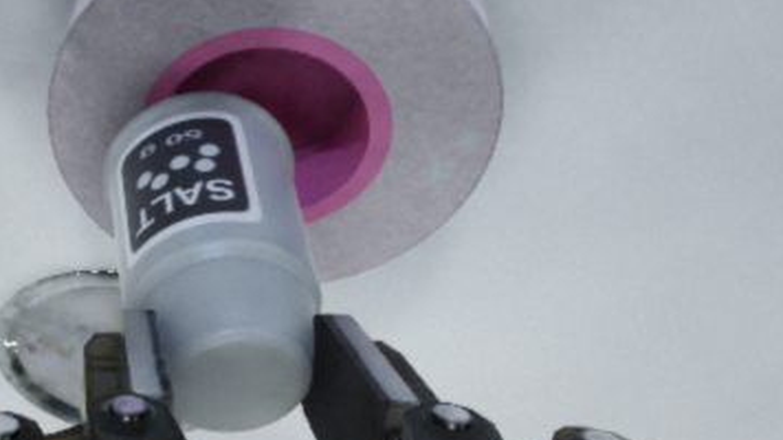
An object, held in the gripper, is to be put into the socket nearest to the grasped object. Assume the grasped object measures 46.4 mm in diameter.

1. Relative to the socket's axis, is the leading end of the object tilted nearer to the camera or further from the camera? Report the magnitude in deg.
5 degrees further
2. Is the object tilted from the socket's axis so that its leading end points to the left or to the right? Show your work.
Leading end at [196, 172]
50 mm back along its center line: [221, 312]
If it were straight, that would be at [177, 324]
The difference has a component of 43.1 px to the right
At about 4.95 px/mm, that's 43.1 / 4.95 = 8.7 mm
Its rear end leans asin(8.7 / 50) = 10° that way, so its leading end points to the left
Answer: Left
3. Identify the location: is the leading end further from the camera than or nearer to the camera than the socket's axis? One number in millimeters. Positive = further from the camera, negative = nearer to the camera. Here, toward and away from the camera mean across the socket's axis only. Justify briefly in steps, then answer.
Leading end at [196, 172], socket at [261, 138]
Gap along the axis ≈ 5.3 mm
Pushed straight in, it lands at [198, 159]
Its miss has a component of 24.2 px further from the camera
Scale that way ≈ 3.29 px/mm
Offset = 24.2 / 3.29 = 7.4 mm
Answer: 7.4
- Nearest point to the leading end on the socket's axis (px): [260, 152]
